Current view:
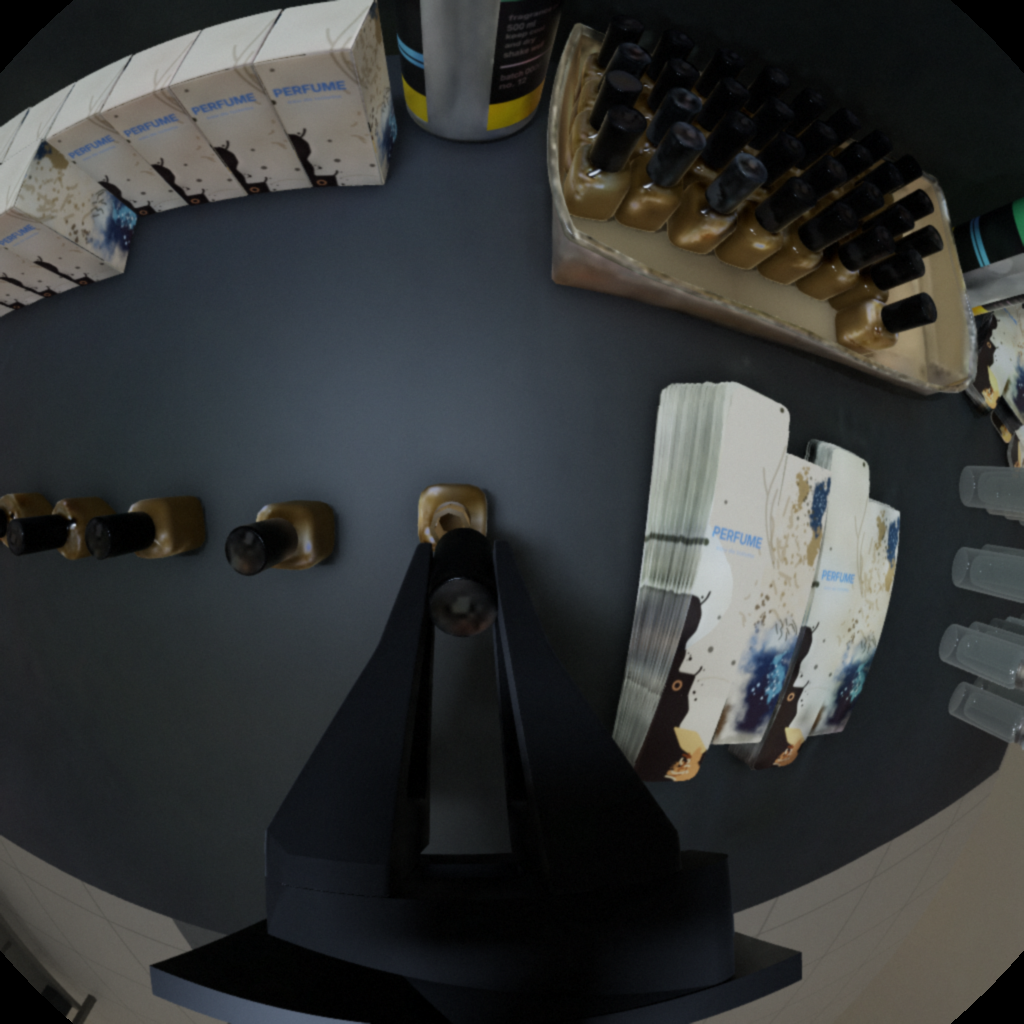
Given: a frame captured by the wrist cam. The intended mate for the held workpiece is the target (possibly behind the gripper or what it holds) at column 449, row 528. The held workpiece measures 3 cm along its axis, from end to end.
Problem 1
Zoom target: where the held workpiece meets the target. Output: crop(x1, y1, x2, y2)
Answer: crop(360, 440, 530, 610)
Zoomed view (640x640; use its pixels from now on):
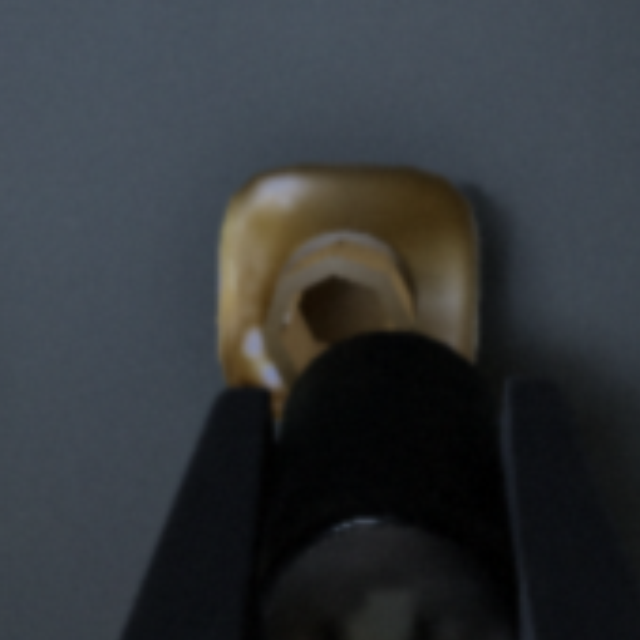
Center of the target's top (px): (336, 332)
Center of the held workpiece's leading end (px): (390, 428)
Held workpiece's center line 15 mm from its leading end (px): (389, 520)
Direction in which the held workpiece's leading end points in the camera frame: [-0.09, -0.31, 0.95]

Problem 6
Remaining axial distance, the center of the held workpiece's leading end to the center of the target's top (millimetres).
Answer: Hard to tell when looking along the axis: probably 5 to 19 mm. A look from the side would help.
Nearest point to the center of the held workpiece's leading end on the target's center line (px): (331, 348)
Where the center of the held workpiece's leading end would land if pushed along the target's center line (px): (390, 406)

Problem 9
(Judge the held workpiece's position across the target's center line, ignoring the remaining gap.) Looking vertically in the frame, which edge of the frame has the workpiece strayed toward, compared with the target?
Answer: The bottom edge

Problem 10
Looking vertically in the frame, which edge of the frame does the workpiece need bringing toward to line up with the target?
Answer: The top edge

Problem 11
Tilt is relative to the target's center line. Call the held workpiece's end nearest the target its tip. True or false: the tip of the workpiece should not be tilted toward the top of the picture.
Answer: True

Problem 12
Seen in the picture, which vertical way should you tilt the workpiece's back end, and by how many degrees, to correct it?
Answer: Up, 14.2°

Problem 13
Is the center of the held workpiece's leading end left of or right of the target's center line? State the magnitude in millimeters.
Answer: Right, 4.2 mm
